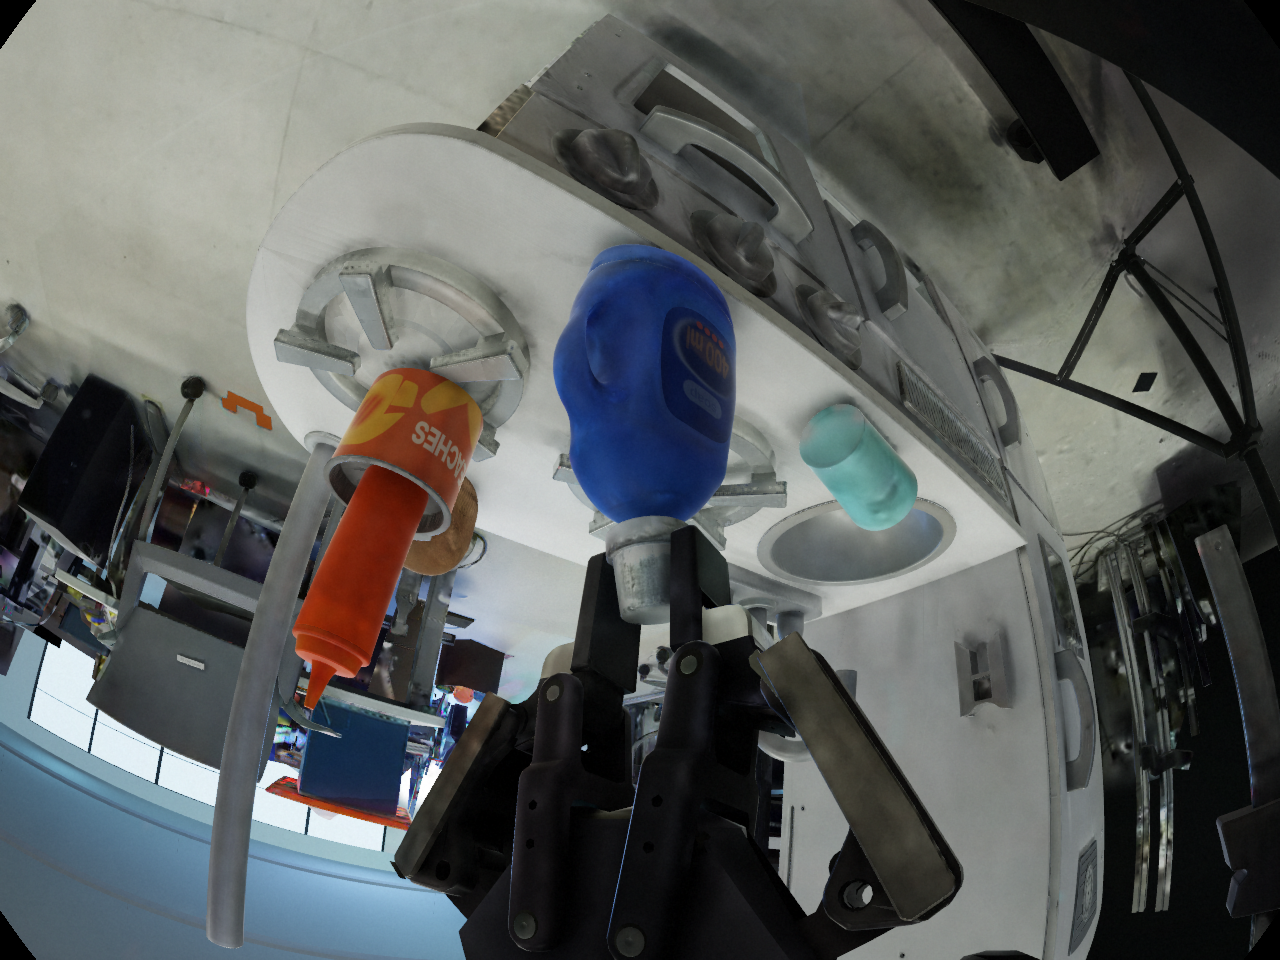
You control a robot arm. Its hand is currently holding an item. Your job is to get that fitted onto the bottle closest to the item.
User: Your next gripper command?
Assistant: Tilt the item's rear end 9 deg to the left, pivoting on its leading end. Shift the item 4 mm to the left and 4 mm further from the camera. Then push it straight on.
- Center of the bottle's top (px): (635, 519)
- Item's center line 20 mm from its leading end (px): (654, 600)
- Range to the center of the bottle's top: 16.1 cm
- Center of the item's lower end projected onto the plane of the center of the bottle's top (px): (650, 514)
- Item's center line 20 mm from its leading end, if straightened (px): (643, 600)
